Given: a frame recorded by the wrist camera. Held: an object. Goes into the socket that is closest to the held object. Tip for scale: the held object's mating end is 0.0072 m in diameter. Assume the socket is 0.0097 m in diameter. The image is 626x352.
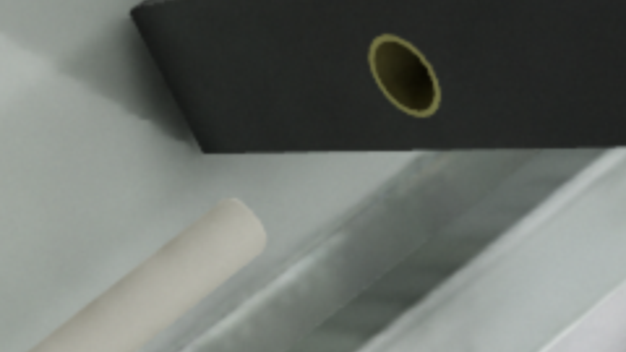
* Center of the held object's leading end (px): [247, 221]
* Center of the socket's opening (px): [403, 76]
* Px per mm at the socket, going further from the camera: 4.8
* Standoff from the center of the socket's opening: 30 mm
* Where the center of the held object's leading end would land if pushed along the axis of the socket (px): [437, 85]

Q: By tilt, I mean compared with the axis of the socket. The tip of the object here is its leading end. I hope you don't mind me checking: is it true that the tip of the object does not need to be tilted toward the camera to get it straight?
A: Yes

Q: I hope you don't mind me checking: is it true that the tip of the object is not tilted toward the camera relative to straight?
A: No

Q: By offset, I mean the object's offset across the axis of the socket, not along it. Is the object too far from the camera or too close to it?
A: Too close to the camera, by 4 mm.

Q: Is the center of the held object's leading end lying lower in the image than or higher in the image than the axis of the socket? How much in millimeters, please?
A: 3 mm lower

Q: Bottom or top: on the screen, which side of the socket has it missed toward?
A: bottom
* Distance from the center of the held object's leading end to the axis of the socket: 5 mm
